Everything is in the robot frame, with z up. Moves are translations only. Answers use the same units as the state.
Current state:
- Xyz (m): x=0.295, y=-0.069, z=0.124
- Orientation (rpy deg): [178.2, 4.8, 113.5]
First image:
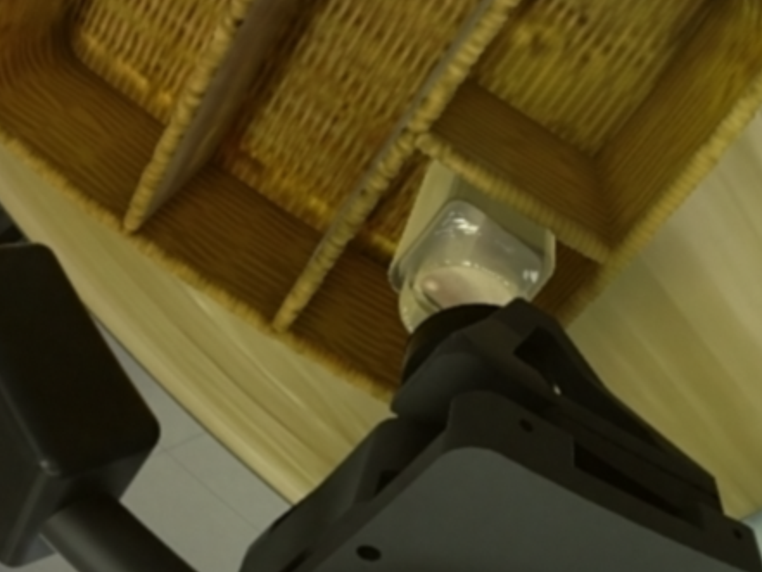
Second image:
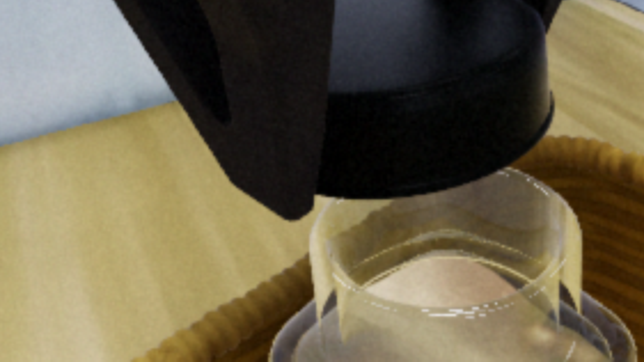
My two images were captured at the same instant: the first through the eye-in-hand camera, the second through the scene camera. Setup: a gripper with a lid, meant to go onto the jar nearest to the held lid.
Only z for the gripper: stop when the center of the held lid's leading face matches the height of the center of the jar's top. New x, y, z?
x=0.295, y=-0.069, z=0.112
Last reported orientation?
[178.2, 4.8, 113.5]
